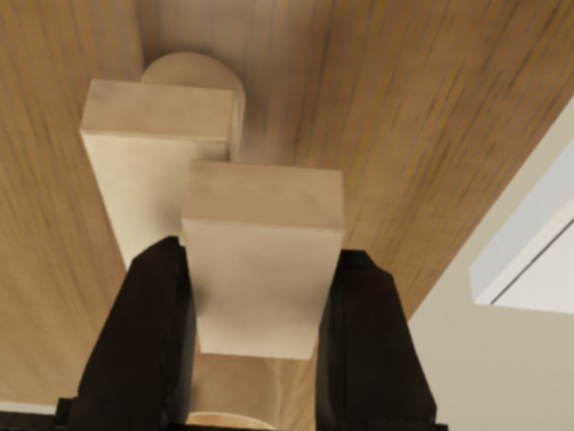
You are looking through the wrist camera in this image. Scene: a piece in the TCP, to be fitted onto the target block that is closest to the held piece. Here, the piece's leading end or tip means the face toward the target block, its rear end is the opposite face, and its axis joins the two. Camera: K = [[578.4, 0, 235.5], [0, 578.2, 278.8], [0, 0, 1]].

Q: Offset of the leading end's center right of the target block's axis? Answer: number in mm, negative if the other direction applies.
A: 22
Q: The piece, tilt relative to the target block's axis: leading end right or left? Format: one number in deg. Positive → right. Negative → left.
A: -1
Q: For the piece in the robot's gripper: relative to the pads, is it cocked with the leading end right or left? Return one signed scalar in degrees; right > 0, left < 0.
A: 0
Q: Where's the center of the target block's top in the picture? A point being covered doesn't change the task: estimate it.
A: [170, 224]
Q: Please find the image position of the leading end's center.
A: [261, 250]
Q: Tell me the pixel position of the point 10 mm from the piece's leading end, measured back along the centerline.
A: [259, 287]
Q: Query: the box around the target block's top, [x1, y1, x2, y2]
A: [73, 129, 237, 290]
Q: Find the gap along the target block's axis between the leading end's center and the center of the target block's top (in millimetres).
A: 4 mm
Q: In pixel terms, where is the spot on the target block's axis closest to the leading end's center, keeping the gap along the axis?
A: [167, 239]
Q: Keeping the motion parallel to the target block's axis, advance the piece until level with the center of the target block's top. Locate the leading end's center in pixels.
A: [262, 235]
